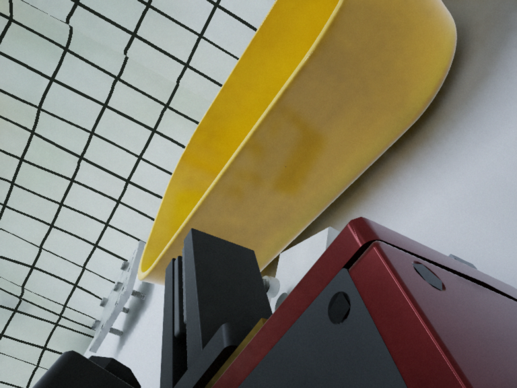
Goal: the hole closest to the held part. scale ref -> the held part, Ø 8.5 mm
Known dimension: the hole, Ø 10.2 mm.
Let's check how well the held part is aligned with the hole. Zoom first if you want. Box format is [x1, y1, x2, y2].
[240, 250, 340, 350]
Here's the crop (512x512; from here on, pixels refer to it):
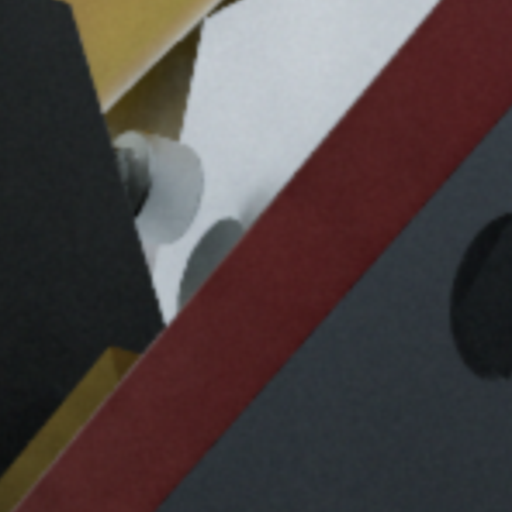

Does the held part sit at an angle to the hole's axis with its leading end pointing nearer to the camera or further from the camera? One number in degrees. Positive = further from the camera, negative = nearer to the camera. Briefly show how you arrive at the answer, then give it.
If it were straight, the held part would be seen about 64° from end-on
It's seen about 57° from end-on
Its rear end leans 64 - 57 = 7° nearer to the camera, so its leading end points further from the camera
Final answer: 7

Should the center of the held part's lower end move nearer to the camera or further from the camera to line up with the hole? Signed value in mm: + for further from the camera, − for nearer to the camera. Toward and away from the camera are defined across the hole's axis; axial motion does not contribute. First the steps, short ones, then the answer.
Leading end at [176, 195], hole at [211, 276]
Gap along the axis ≈ 6.7 mm
Pushed straight in, it lands at [243, 225]
Its miss has a component of 11.0 px nearer to the camera
Scale that way ≈ 5.64 px/mm
Offset = 11.0 / 5.64 = 2.0 mm
Final answer: 2.0
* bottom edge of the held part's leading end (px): [160, 246]
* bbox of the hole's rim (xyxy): [177, 218, 246, 335]
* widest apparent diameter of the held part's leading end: 105 px
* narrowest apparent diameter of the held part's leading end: 56 px
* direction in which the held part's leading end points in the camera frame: [0.83, 0.35, 0.44]
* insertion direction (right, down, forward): [0.84, 0.44, 0.31]
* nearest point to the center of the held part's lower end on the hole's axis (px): [144, 247]
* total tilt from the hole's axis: 9 deg
